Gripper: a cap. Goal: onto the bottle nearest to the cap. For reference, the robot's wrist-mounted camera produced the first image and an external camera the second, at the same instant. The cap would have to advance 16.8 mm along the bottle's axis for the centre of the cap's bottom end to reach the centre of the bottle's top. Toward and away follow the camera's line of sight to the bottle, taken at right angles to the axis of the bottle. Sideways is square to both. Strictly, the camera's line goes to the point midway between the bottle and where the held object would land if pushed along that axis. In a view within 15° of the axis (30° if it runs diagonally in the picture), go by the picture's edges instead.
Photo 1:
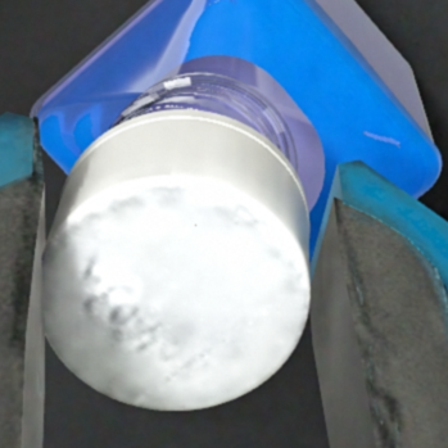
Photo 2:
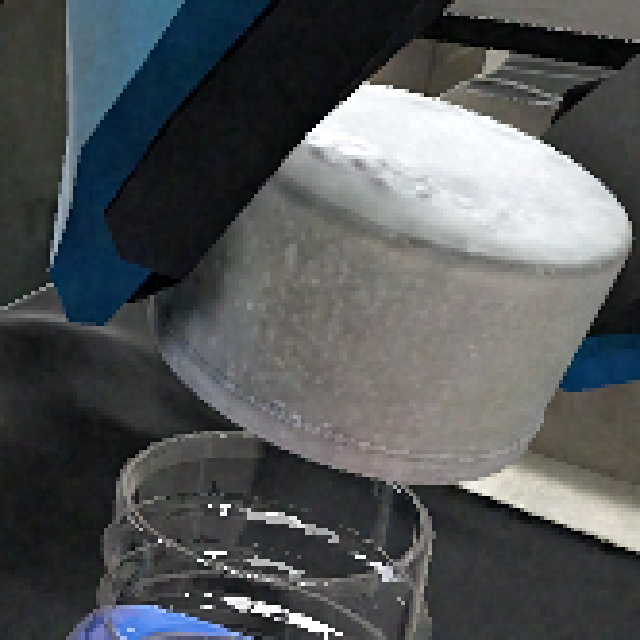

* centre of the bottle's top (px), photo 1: (179, 193)
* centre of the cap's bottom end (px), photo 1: (184, 224)
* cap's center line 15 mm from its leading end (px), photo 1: (177, 271)
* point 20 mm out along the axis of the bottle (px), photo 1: (155, 227)
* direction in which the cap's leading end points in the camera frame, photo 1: [-0.05, -0.36, 0.93]
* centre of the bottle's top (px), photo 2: (271, 497)
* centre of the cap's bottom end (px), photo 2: (334, 359)
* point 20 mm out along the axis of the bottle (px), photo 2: (302, 334)
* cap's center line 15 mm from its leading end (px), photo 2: (390, 237)
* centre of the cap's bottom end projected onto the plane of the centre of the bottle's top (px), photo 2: (307, 495)
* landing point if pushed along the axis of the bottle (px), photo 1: (202, 195)
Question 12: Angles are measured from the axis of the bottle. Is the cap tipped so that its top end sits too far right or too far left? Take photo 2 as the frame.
right
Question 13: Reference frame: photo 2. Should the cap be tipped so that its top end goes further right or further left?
left
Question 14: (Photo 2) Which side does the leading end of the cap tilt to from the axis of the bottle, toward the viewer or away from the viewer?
away
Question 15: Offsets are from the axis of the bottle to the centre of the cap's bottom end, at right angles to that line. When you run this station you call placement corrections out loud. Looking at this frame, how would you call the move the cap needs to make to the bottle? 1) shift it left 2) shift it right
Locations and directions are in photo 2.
1
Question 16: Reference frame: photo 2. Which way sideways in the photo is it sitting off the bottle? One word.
right
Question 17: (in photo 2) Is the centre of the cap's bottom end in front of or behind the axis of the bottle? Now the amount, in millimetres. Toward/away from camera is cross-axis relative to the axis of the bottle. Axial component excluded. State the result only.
2.0 mm behind
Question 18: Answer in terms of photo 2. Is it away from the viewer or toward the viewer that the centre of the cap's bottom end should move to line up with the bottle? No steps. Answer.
toward
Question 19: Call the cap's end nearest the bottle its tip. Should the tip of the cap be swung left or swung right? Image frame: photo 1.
It should be swung right.
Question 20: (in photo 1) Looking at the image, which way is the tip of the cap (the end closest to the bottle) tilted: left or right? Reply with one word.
left
